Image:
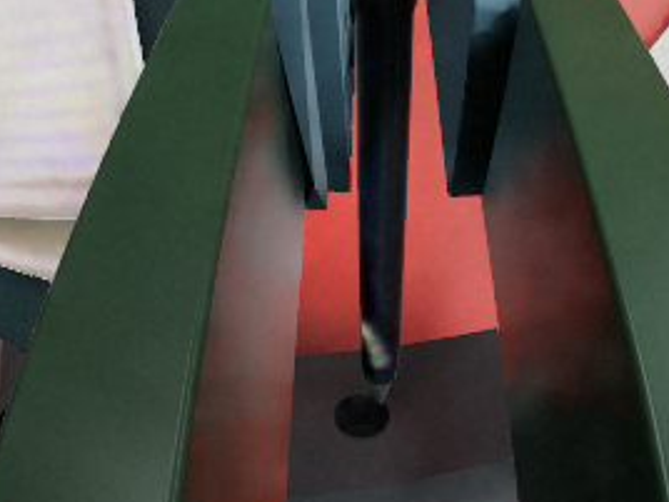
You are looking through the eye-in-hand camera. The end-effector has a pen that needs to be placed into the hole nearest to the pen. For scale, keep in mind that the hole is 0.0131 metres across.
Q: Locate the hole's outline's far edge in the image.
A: (361, 394)

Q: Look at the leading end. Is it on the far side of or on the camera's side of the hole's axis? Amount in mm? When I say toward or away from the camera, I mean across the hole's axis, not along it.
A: far side, 2.6 mm

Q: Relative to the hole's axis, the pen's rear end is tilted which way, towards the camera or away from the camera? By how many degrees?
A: towards, 0.8°

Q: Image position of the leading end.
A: (379, 401)

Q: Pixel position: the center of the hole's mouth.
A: (361, 415)

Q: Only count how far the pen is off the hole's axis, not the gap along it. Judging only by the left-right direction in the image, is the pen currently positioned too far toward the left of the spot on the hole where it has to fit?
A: No

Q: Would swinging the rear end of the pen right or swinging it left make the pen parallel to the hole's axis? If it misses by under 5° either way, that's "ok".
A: ok

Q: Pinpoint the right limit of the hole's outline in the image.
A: (389, 415)

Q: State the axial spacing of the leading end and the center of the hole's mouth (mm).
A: 2.7 mm

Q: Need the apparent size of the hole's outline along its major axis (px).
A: 57 px

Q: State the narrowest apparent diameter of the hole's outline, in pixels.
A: 44 px

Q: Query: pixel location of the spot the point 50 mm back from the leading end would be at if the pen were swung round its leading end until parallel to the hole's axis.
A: (381, 263)

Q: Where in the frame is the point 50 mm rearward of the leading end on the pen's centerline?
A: (381, 266)

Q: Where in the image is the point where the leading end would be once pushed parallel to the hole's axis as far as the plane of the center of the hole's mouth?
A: (379, 407)
